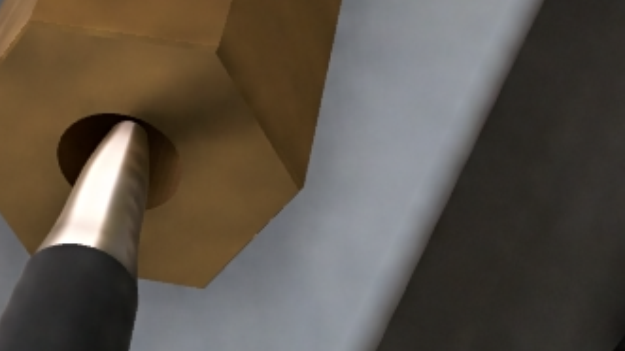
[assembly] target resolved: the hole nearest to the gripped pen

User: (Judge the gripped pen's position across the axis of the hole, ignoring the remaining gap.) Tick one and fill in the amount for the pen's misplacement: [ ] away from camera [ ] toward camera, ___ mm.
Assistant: Toward camera, 4.9 mm
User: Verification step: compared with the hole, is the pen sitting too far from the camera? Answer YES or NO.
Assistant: NO
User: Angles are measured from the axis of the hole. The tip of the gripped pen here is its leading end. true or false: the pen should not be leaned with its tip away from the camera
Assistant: true
